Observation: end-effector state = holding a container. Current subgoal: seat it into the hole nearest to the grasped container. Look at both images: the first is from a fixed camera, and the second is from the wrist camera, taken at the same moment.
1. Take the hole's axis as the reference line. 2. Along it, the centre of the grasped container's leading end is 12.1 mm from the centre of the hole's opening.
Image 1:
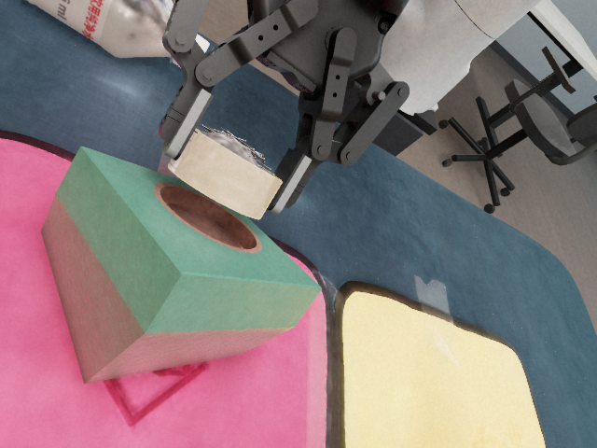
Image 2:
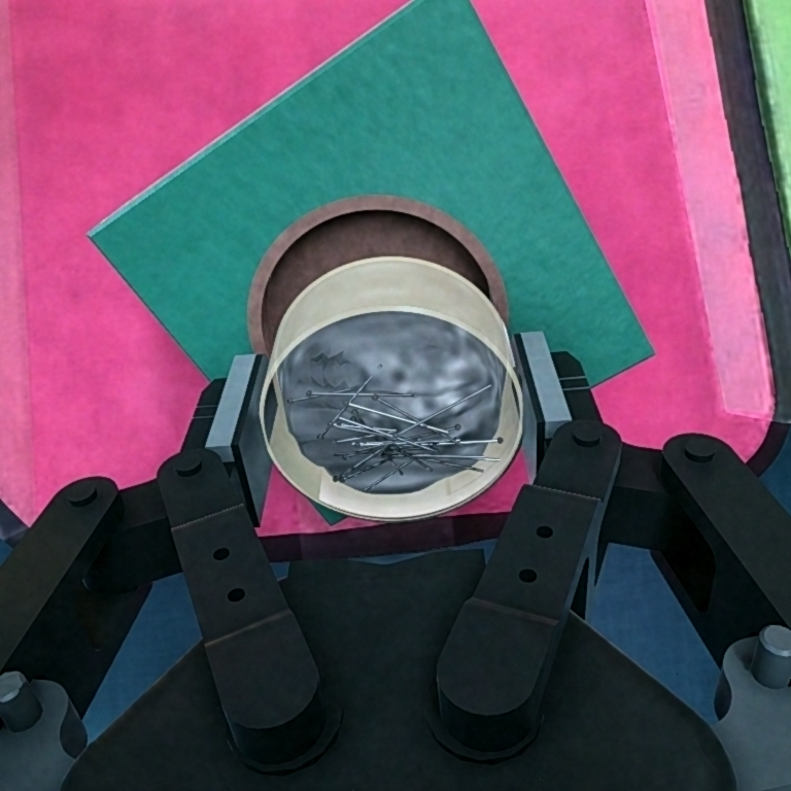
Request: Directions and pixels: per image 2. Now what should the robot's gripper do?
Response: Swing the container's rear end 6° closer to the camera, pivoting on its leading end. Move the container 3.7 mm left and 5.3 mm closer to the camera. Then slide it straight in.
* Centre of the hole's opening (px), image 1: (210, 216)
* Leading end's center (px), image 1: (215, 192)
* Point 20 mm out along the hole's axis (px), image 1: (229, 186)
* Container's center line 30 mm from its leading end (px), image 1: (242, 146)
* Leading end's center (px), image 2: (392, 365)
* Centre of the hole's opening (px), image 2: (378, 326)
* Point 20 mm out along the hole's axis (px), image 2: (376, 358)
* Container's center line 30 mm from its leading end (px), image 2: (392, 438)
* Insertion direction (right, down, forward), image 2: [0.00, -0.46, 0.89]
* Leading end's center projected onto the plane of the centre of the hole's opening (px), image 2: (392, 345)
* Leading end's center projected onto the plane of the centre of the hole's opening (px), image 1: (204, 210)
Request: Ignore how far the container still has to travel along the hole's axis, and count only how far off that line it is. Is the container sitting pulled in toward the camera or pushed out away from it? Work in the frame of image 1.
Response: Pushed out away from the camera, 4.5 mm.
